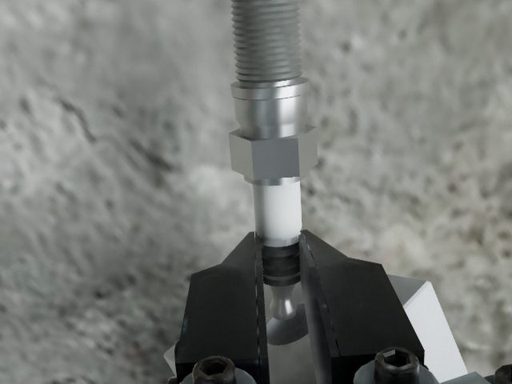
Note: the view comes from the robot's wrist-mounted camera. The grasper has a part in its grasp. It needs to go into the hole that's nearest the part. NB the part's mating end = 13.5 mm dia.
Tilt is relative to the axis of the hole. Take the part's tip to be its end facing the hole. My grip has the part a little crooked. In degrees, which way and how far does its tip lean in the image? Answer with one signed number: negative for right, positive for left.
21°
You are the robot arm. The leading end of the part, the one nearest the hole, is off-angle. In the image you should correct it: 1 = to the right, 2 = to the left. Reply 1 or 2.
1
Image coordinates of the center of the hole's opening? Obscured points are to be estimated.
(291, 323)
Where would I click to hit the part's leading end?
(283, 313)
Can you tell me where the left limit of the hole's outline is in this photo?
(263, 338)
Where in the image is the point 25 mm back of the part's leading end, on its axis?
(277, 214)
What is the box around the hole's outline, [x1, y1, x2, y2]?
[262, 303, 320, 345]
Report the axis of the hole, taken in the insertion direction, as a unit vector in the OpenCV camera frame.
[0.42, 0.85, 0.31]
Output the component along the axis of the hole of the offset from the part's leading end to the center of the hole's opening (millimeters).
3.6
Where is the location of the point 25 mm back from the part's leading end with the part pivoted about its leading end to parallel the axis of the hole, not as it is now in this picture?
(237, 224)
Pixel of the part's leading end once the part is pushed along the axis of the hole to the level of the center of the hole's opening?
(289, 325)
